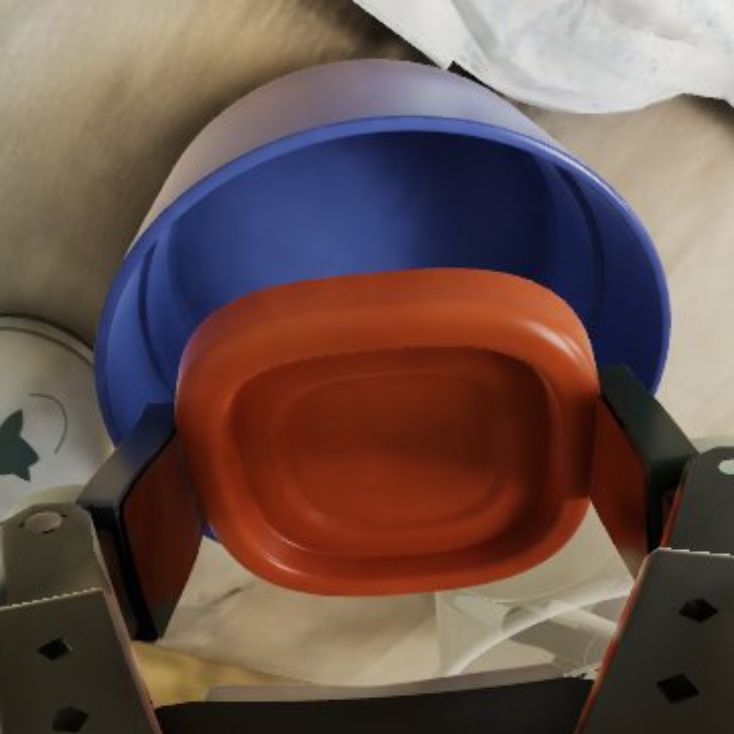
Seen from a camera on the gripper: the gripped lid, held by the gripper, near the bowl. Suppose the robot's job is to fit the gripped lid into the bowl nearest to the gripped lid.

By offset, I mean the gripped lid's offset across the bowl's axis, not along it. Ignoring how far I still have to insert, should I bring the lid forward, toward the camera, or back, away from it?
I should bring it back.

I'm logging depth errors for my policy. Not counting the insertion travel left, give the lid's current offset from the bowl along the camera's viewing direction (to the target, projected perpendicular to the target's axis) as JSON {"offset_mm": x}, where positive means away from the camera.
{"offset_mm": -0.8}

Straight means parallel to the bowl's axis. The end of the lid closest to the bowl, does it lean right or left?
It leans right.

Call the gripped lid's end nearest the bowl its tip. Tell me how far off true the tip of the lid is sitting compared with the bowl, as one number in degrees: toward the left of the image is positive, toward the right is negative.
-6°

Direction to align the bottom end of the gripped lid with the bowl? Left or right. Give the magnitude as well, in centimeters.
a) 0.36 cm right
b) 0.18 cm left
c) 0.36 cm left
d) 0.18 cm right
d

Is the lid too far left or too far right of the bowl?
left

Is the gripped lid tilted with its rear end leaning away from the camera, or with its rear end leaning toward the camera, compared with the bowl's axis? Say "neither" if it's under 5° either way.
neither

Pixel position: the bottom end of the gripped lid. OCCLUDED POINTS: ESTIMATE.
(392, 442)

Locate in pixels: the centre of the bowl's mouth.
(394, 398)

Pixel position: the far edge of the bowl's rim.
(428, 561)

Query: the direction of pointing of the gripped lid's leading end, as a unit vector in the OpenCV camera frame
[-0.08, -0.49, 0.87]

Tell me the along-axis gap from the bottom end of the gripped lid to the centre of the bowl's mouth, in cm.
1.13

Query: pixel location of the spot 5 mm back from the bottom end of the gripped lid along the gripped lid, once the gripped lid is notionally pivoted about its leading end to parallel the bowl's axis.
(397, 463)

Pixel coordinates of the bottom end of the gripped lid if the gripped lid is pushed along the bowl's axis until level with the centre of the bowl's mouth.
(383, 397)
